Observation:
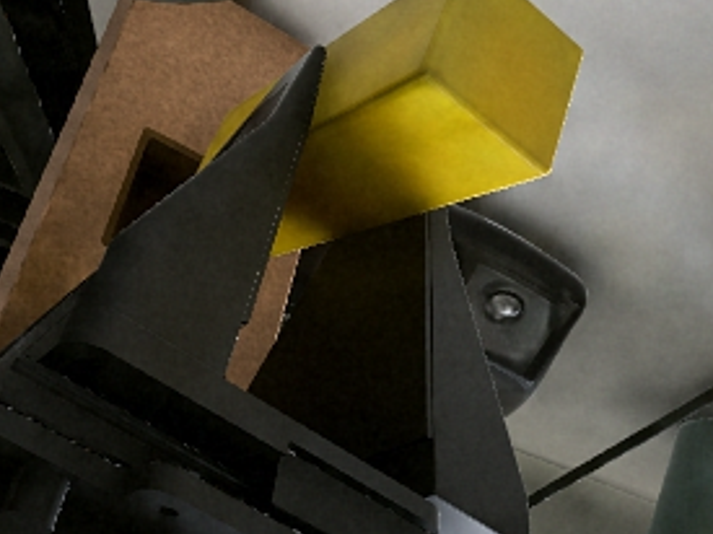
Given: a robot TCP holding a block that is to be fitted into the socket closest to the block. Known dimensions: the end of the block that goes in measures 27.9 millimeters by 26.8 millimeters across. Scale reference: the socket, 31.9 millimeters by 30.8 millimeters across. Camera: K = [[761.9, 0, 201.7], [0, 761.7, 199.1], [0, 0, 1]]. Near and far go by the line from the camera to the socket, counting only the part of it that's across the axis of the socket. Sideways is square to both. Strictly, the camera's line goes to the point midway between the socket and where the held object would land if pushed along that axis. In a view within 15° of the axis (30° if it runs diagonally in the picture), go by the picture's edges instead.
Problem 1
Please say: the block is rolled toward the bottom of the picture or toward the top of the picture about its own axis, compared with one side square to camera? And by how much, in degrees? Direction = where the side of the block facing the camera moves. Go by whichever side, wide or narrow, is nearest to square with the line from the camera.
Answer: Down, 34°

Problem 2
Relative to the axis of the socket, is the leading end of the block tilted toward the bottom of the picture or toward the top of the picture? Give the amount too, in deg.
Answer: Up, 1°

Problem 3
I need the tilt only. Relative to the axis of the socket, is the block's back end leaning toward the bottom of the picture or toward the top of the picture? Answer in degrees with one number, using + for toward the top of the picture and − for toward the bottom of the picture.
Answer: -1

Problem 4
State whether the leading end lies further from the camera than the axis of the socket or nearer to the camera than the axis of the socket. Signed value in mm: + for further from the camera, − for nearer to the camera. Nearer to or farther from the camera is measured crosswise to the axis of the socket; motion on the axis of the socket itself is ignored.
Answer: 9

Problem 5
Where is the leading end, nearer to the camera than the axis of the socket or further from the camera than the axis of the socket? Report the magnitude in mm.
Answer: Further, 9 mm

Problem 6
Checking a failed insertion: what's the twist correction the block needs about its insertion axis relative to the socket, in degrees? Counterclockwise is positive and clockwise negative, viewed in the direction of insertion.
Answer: 8°
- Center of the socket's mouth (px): (183, 211)
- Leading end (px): (249, 184)
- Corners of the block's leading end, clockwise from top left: (226, 111), (310, 172), (272, 259), (181, 197)
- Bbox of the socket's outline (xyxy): [110, 136, 248, 288]
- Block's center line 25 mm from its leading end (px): (306, 157)
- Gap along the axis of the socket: 20 mm
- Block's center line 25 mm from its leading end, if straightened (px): (305, 156)
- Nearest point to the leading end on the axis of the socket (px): (217, 193)
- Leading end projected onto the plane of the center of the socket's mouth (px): (213, 202)
